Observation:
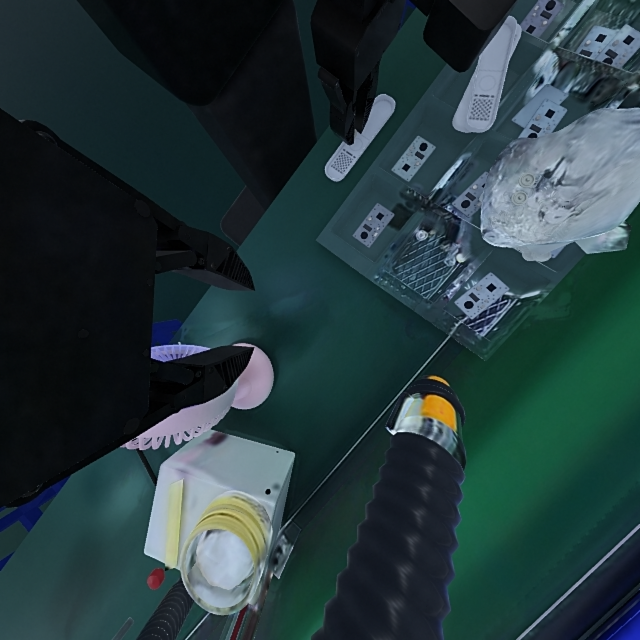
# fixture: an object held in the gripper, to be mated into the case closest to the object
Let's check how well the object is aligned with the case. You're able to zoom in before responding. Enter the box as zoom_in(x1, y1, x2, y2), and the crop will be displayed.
zoom_in(240, 60, 400, 220)
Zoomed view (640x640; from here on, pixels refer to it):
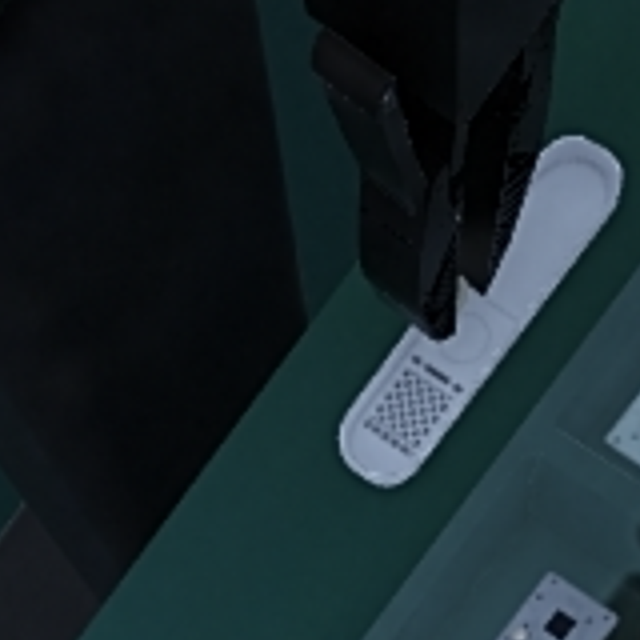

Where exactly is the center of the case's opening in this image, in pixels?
(477, 310)

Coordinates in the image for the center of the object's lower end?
(445, 295)

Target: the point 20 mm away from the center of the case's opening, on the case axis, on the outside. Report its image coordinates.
(480, 263)

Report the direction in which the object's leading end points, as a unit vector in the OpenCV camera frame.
[0.14, -0.02, 0.99]

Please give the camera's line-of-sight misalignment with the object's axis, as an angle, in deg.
41°

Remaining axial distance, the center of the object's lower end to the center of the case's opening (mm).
0.6 mm

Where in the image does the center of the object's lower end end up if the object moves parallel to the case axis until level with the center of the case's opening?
(444, 297)

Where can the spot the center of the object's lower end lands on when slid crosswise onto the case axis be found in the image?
(477, 308)

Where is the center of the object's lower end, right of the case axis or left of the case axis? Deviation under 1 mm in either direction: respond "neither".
left

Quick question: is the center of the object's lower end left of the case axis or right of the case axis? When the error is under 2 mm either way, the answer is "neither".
left

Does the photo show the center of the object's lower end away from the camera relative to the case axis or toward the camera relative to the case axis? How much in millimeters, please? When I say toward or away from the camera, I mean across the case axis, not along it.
away, 6.1 mm

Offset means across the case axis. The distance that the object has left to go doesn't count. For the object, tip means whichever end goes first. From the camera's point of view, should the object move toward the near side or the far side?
Toward the near side.
